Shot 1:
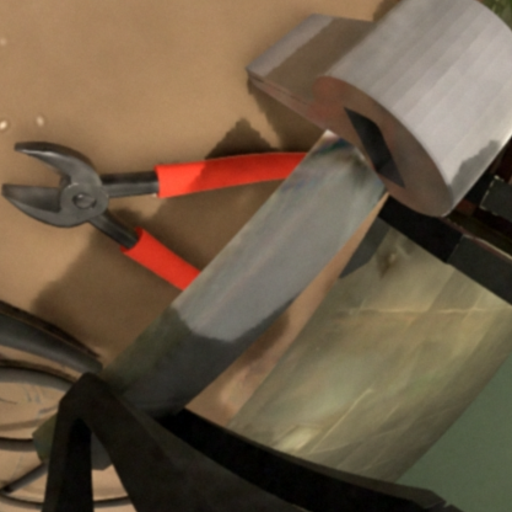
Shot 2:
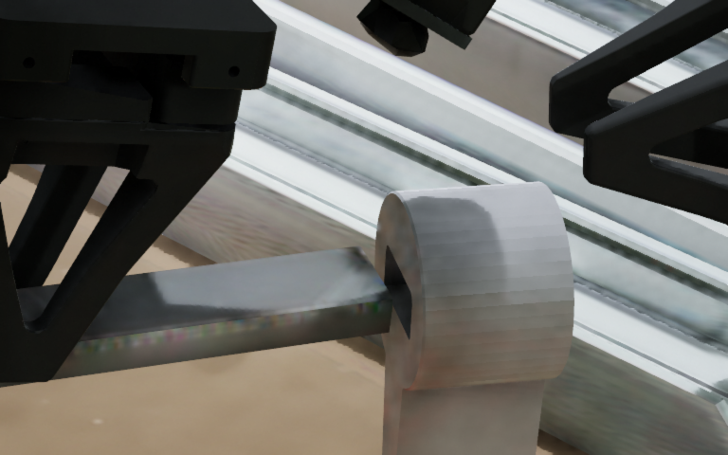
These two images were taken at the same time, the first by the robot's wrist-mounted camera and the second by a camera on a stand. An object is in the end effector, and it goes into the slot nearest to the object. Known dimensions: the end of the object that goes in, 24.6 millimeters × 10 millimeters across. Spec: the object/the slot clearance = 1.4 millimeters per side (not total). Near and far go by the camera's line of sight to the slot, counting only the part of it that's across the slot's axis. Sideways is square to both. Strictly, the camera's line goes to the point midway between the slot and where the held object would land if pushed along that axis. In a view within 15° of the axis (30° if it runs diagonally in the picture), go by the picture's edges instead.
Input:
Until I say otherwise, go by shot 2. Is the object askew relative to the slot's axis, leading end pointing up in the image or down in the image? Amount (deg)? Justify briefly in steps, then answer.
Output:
Leading end at (374, 287)
50 mm back along its center line: (183, 312)
If it were straight, that would be at (174, 301)
The difference has a component of 11.2 px down in the image
At about 4.13 px/mm, that's 11.2 / 4.13 = 2.7 mm
Its back end leans asin(2.7 / 50) = 3° that way, so its leading end points up in the image
Answer: Up, 3°

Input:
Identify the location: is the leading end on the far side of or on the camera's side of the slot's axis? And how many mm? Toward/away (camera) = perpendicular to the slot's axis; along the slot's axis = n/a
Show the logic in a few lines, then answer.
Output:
Shot 2: leading end at (374, 287), slot at (397, 290)
Shot 1: leading end at (361, 162), slot at (376, 150)
Let g be the gap along the axis, d the offset away from shot 2's camera, and s the offset downward in shot 2
s ≈ -1.4 mm
In shot 2 it looks 5.8 mm out along the axis: 0.97 g + 0.23 d = 5.8
In shot 1 it looks -0.6 mm across the axis (down is positive): -0.96 d - 0.27 s = -0.6
Solving: g = 5.7 mm, d = 1.0 mm
Answer: Far side, 1.0 mm

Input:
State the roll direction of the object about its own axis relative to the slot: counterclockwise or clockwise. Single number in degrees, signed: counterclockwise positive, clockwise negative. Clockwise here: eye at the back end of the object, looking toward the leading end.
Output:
-6

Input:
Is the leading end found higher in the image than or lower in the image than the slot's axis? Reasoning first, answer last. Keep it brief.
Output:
Leading end at (374, 287), slot at (397, 290)
Gap along the axis ≈ 5.7 mm
Pushed straight in, it lands at (396, 285)
Its miss has a component of 5.7 px up in the image
Scale that way ≈ 4.04 px/mm
Offset = 5.7 / 4.04 = 1.4 mm
Answer: Higher

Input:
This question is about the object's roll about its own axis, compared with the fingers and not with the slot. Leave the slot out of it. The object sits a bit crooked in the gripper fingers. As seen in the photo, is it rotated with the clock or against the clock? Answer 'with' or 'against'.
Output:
with

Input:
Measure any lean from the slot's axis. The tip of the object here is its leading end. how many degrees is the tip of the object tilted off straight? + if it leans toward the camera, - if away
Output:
-9°
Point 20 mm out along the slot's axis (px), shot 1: (320, 204)
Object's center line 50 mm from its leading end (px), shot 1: (228, 313)
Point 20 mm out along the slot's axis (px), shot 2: (319, 296)
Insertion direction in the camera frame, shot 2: [0.97, -0.07, 0.22]
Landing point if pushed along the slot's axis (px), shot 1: (376, 147)
